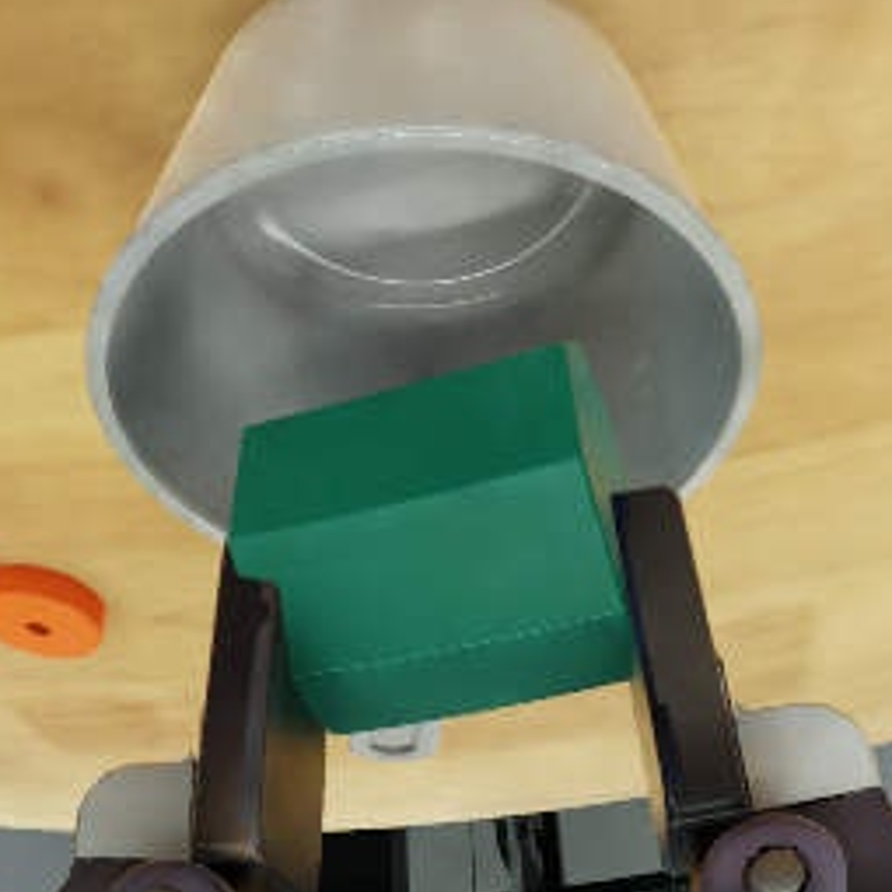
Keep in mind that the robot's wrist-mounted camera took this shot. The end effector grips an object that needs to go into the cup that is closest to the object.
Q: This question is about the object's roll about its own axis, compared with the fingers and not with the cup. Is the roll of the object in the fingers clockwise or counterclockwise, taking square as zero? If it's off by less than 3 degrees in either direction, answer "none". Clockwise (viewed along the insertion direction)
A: Counterclockwise
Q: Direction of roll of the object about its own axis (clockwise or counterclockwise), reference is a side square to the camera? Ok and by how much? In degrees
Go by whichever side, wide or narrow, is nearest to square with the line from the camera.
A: 18 degrees counterclockwise
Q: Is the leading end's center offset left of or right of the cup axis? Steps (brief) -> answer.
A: Leading end at [451, 419], cup at [425, 414]
Gap along the axis ≈ 1.2 mm
Pushed straight in, it lands at [451, 412]
Its miss has a component of 26.4 px right
Scale that way ≈ 7.91 px/mm
Offset = 26.4 / 7.91 = 3.3 mm
So: Right
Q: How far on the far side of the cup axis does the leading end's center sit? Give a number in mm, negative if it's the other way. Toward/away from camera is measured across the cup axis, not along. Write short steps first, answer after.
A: Leading end at [451, 419], cup at [425, 414]
Gap along the axis ≈ 1.2 mm
Pushed straight in, it lands at [451, 412]
Its miss has a component of 0.6 px closer to the camera
Scale that way ≈ 5.13 px/mm
Offset = 0.6 / 5.13 = 0.1 mm
So: -0.1
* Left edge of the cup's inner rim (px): [114, 415]
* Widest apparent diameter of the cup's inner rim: 633 px
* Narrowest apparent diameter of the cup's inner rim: 428 px
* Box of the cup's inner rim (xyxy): [108, 152, 741, 581]
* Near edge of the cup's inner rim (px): [413, 150]
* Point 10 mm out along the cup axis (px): [426, 476]
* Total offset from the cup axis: 3.3 mm
